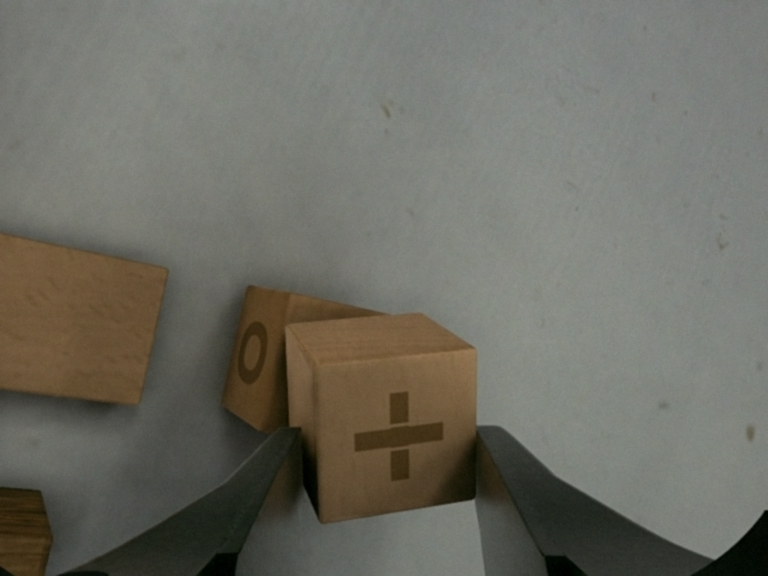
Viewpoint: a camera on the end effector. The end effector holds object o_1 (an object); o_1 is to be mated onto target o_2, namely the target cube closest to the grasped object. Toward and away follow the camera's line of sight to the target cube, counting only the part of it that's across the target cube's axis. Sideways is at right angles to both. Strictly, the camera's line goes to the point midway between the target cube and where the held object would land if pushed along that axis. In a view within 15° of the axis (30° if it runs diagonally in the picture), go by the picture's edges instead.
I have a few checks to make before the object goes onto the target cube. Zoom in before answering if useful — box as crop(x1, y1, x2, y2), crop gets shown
crop(160, 170, 480, 490)
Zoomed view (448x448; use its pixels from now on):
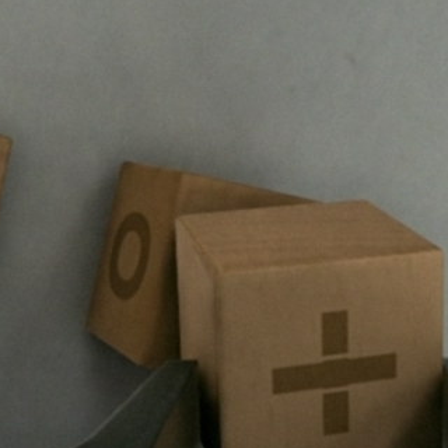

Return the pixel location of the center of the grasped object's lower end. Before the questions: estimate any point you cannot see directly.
(275, 300)

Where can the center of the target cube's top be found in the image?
(250, 284)

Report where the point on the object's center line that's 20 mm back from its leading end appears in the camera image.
(313, 345)

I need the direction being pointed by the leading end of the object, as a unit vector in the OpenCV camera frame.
[-0.29, -0.19, 0.94]

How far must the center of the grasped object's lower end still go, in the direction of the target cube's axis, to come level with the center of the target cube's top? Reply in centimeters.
0.53 cm

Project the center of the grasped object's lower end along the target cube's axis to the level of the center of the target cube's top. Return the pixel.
(260, 294)

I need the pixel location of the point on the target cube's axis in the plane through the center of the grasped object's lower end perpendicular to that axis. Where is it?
(264, 289)

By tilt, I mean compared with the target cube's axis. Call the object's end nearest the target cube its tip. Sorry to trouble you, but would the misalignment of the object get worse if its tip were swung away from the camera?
Yes

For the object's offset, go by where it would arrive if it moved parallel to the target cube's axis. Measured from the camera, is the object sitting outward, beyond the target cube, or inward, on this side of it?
Outward

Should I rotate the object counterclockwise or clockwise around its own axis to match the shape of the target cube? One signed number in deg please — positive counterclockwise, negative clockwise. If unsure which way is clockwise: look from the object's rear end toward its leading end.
-18

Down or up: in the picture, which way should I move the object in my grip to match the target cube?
up

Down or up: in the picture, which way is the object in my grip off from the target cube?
down

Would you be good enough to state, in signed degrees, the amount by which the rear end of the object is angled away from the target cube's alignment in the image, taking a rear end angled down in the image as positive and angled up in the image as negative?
+11°

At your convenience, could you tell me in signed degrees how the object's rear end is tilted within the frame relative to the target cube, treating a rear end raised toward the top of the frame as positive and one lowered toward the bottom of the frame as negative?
-11°

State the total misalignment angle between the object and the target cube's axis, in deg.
13
